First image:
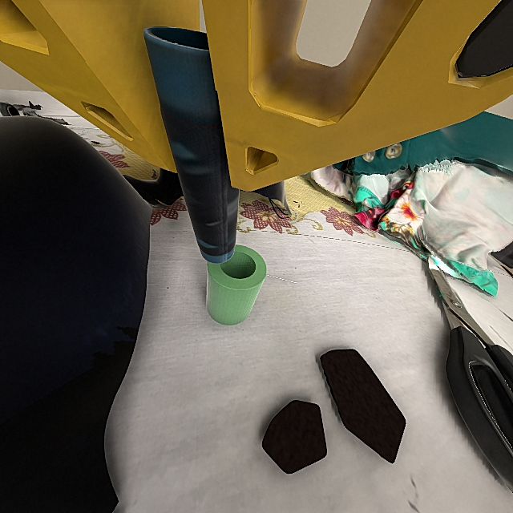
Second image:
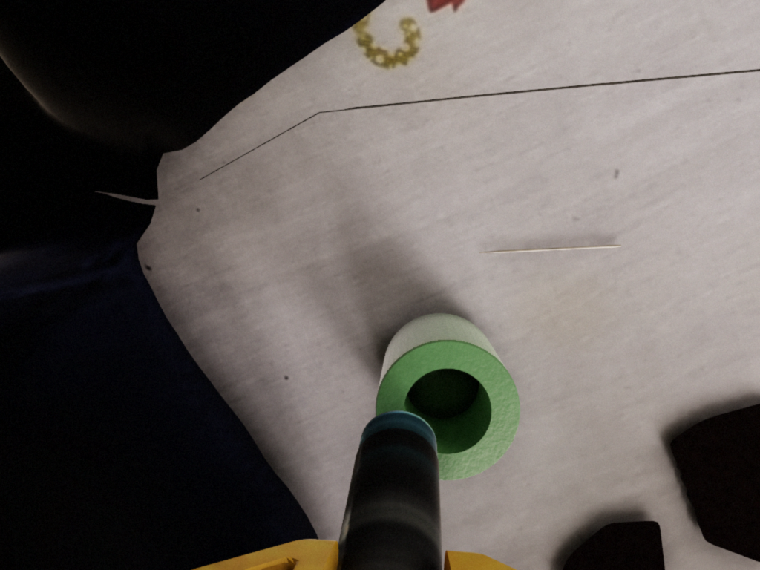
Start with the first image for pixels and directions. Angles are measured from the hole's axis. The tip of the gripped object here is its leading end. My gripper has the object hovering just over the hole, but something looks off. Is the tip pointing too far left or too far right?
Too far right.
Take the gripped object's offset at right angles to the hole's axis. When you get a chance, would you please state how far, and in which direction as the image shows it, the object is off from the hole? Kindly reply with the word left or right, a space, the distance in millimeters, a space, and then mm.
left 10.5 mm
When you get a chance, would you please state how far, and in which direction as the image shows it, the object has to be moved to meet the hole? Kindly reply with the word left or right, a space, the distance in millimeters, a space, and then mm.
right 10.5 mm
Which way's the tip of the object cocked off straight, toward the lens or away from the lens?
Away
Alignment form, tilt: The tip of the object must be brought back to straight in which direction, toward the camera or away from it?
The tip must be brought back 14° toward the camera.
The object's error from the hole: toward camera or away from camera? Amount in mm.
Toward camera, 1.5 mm.
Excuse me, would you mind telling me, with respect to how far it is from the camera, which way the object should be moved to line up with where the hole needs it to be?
Farther from the camera
